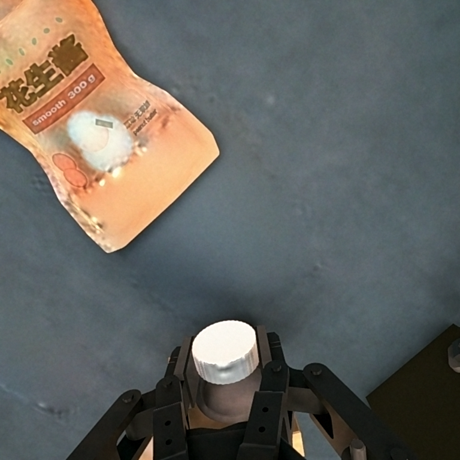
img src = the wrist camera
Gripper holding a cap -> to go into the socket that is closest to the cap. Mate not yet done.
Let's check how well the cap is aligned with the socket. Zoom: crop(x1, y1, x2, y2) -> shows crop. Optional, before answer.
crop(130, 300, 290, 460)
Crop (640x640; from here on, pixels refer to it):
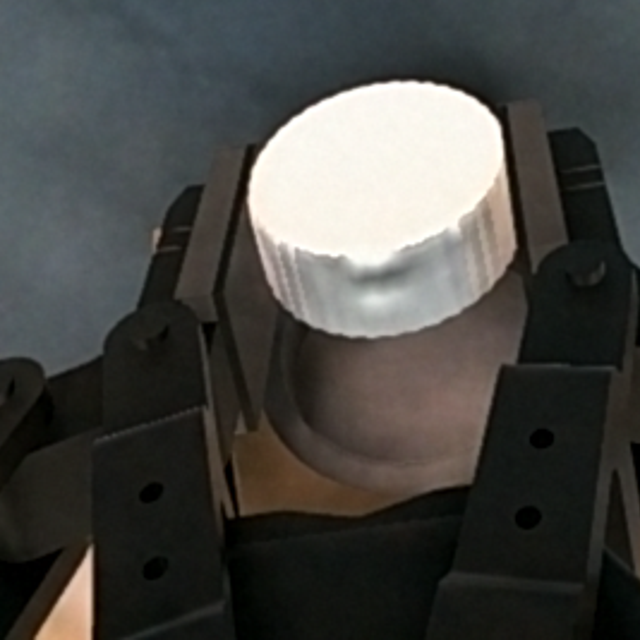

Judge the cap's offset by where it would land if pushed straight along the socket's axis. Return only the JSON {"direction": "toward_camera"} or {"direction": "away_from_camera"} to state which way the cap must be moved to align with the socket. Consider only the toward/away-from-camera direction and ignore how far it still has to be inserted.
{"direction": "toward_camera"}

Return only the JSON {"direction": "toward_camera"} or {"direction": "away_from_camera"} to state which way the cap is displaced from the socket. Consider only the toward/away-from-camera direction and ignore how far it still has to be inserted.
{"direction": "away_from_camera"}

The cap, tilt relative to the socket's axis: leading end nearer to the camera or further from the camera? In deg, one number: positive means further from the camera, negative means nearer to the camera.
-7.8

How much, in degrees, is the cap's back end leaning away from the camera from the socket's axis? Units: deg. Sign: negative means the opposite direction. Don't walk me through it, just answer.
7.8
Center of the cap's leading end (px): (393, 235)
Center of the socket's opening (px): (415, 328)
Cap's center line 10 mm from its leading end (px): (380, 181)
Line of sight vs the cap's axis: 49.7 deg
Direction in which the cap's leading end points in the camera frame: [0.18, 0.93, 0.32]

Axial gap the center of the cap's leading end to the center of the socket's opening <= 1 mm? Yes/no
No
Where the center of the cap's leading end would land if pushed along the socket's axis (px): (414, 310)
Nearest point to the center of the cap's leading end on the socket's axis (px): (394, 253)
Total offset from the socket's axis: 3 mm
